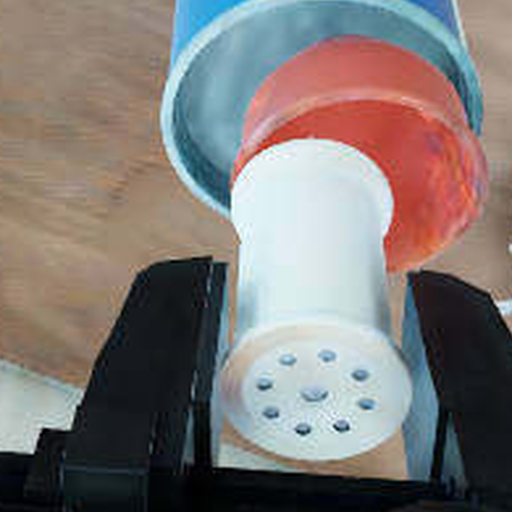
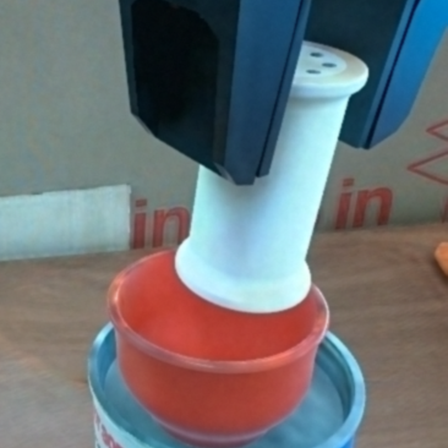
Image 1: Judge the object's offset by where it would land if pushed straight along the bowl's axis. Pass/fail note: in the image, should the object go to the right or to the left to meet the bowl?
To the right
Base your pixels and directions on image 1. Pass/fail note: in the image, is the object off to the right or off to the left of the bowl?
Off to the left
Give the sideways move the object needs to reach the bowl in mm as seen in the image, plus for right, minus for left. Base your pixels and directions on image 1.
+9 mm
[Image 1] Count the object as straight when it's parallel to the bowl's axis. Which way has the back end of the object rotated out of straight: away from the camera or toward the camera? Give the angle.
Toward the camera, 7.1°
